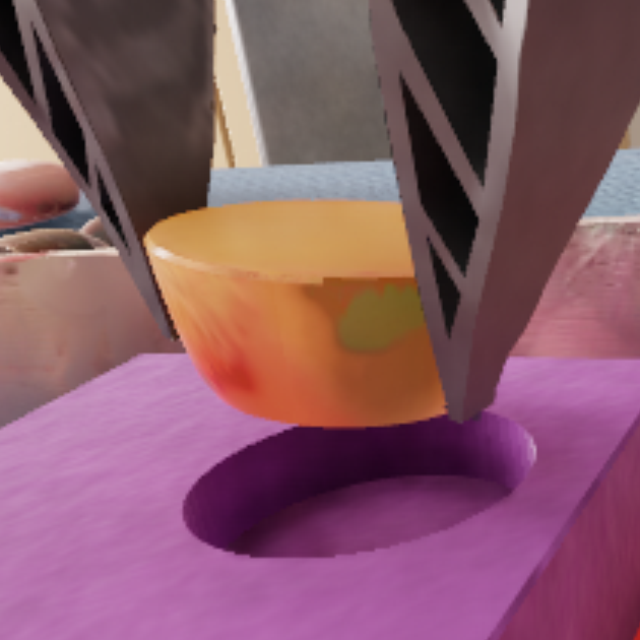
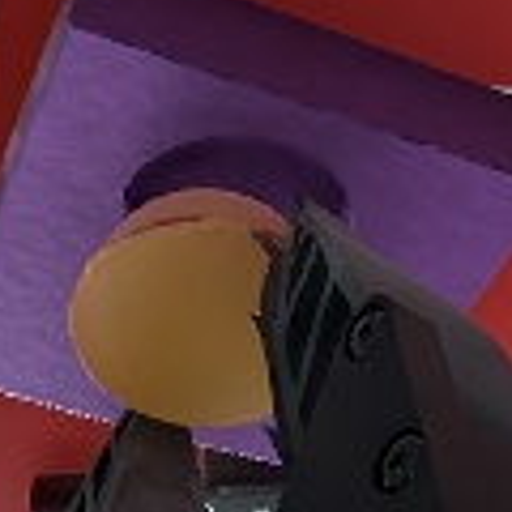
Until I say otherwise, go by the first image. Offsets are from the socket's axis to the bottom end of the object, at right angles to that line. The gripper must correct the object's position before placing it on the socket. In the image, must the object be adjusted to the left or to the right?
To the left
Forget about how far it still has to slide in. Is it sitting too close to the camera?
No
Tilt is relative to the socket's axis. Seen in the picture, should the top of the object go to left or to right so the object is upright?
left
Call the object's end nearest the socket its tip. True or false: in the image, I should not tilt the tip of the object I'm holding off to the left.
True
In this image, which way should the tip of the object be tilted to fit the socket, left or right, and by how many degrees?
Right, 9 degrees
